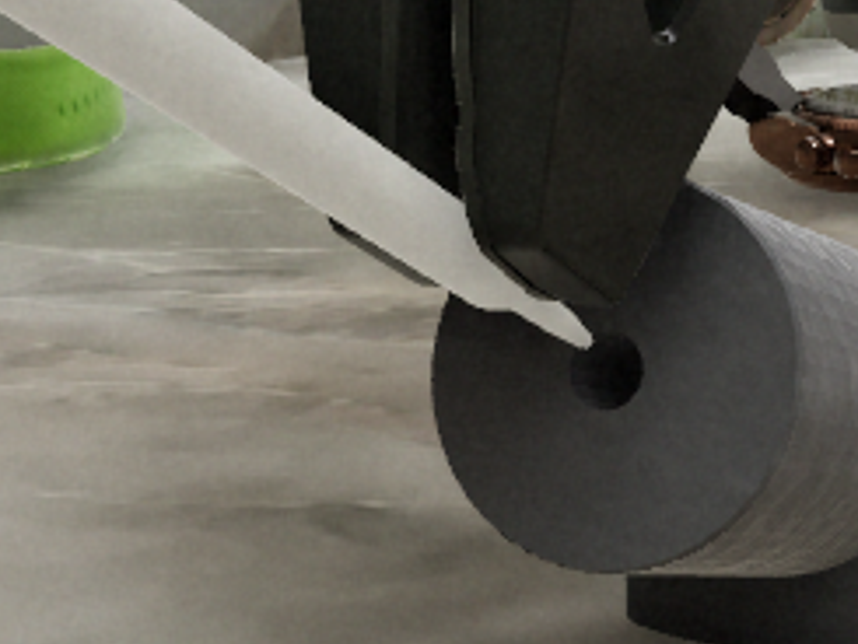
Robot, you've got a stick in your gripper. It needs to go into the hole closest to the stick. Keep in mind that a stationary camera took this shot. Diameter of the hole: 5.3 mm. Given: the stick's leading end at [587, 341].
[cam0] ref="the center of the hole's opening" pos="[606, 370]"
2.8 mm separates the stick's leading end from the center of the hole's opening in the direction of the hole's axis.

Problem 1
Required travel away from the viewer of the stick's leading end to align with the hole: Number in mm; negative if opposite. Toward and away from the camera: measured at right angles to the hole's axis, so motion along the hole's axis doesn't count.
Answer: 0

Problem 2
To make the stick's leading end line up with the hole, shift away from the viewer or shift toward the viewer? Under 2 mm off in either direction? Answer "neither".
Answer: neither

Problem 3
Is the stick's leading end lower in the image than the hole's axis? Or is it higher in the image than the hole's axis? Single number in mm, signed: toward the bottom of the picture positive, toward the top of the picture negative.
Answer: -2

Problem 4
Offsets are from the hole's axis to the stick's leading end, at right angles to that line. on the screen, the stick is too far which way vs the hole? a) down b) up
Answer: b

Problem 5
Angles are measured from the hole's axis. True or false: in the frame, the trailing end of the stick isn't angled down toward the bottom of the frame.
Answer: True

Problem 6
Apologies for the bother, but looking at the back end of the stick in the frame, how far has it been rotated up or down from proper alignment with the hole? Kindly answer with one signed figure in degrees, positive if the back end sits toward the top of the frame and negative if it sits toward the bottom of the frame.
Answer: +9°
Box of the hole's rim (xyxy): [569, 330, 643, 410]
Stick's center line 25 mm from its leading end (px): [413, 226]
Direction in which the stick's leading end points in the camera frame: [0.47, 0.18, 0.87]
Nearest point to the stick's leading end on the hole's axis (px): [588, 367]
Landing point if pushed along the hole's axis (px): [605, 345]
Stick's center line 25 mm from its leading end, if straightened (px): [397, 298]
